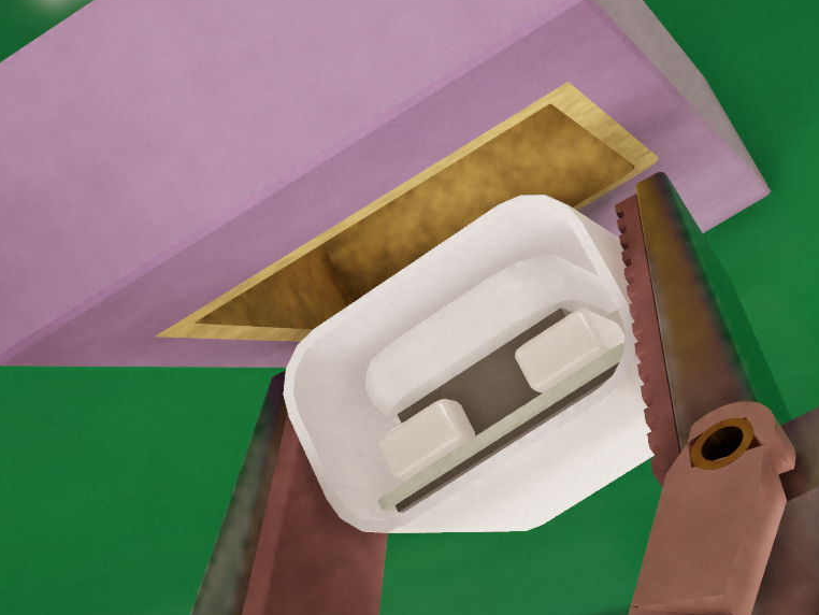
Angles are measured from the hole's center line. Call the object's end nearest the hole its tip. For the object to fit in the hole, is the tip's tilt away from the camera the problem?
Yes

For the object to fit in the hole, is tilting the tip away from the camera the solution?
No

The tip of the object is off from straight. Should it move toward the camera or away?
toward

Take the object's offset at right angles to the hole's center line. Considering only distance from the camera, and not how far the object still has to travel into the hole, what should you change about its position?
Move it closer to the camera

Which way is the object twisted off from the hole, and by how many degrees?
Counterclockwise, 2°

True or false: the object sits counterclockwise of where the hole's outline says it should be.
True.

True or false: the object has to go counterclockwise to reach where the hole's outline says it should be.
False.

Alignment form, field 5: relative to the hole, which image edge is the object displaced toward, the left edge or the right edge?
Right edge
